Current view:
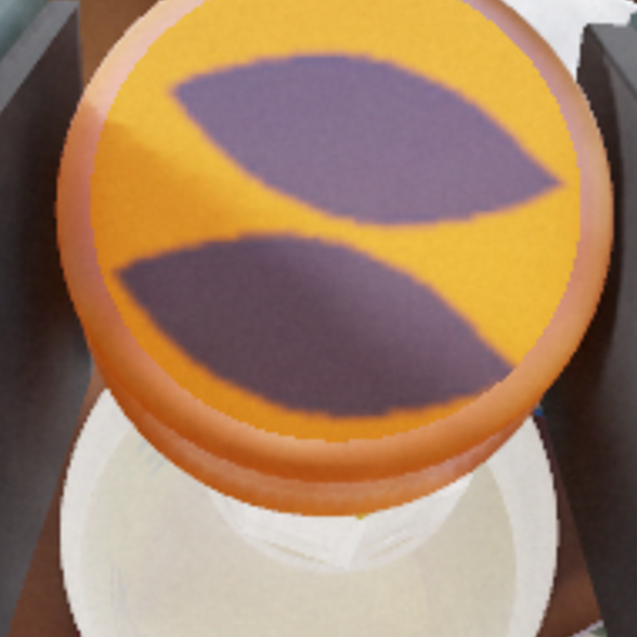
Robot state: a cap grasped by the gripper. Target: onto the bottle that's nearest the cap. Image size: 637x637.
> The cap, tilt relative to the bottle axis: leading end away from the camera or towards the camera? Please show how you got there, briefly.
Leading end at (325, 272)
10 mm back along its center line: (330, 238)
If it were straight, that would be at (337, 212)
The difference has a component of 25.6 px towards the camera
At about 14.55 px/mm, that's 25.6 / 14.55 = 1.8 mm
Its rear end leans asin(1.8 / 10) = 10° that way, so its leading end points away from the camera
Answer: away
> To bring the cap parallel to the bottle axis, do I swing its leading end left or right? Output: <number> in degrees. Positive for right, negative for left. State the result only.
0
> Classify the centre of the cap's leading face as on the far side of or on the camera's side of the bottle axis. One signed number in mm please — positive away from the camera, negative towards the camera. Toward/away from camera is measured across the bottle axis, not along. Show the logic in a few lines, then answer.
Leading end at (325, 272), bottle at (349, 380)
Gap along the axis ≈ 30.1 mm
Pushed straight on, it lands at (302, 395)
Its miss has a component of 26.0 px towards the camera
Scale that way ≈ 10.37 px/mm
Offset = 26.0 / 10.37 = 2.5 mm
Answer: -2.5
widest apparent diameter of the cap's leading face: 484 px
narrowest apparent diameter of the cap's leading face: 470 px
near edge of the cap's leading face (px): (265, 509)
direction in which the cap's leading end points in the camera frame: [-0.02, 0.19, 0.98]
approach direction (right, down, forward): [-0.06, 0.35, 0.93]
